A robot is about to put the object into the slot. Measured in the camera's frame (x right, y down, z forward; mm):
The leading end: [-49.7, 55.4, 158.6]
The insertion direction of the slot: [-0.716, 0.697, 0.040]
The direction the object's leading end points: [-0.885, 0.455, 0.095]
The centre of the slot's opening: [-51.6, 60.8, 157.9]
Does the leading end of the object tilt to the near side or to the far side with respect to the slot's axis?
far side
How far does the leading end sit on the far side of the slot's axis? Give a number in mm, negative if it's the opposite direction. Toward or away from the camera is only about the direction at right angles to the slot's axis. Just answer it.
1
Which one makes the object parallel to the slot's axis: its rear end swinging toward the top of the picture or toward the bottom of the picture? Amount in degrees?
17.1 degrees up
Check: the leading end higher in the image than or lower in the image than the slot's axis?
higher
